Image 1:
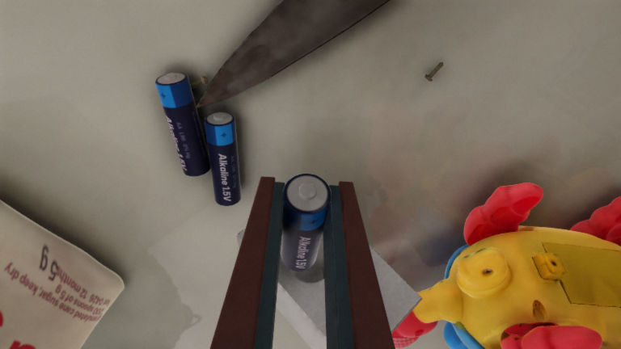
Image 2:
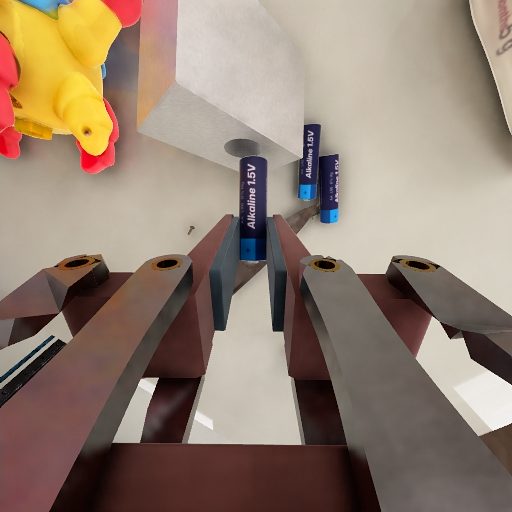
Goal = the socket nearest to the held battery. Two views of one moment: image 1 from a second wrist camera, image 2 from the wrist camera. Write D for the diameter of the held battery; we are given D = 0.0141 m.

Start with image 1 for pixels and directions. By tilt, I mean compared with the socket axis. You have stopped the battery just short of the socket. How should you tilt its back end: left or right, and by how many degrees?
Right, 2°

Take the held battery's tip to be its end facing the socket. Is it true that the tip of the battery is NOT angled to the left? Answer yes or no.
yes

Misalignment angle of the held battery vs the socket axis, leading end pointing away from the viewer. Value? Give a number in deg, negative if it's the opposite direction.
-4

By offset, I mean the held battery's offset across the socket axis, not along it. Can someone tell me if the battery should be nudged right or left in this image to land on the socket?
It should be nudged right.

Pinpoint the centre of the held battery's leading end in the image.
(298, 254)

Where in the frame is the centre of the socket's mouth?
(310, 259)

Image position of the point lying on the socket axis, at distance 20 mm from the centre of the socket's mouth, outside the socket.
(315, 244)

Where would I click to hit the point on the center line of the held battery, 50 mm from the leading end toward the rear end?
(307, 190)

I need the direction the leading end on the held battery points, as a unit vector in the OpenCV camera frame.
[-0.08, 0.54, 0.84]

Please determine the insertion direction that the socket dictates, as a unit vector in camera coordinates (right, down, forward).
[-0.10, 0.47, 0.88]

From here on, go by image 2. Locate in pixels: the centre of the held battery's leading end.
(253, 161)

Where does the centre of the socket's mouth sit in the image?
(243, 149)

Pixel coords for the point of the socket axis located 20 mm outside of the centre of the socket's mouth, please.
(242, 189)

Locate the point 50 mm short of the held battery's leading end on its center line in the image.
(253, 262)

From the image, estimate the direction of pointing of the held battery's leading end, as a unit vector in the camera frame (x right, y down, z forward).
[0.00, -1.00, -0.05]

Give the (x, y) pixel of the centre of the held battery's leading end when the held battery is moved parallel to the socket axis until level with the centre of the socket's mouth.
(253, 149)

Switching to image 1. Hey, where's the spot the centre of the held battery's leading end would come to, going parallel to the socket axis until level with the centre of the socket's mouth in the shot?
(297, 258)
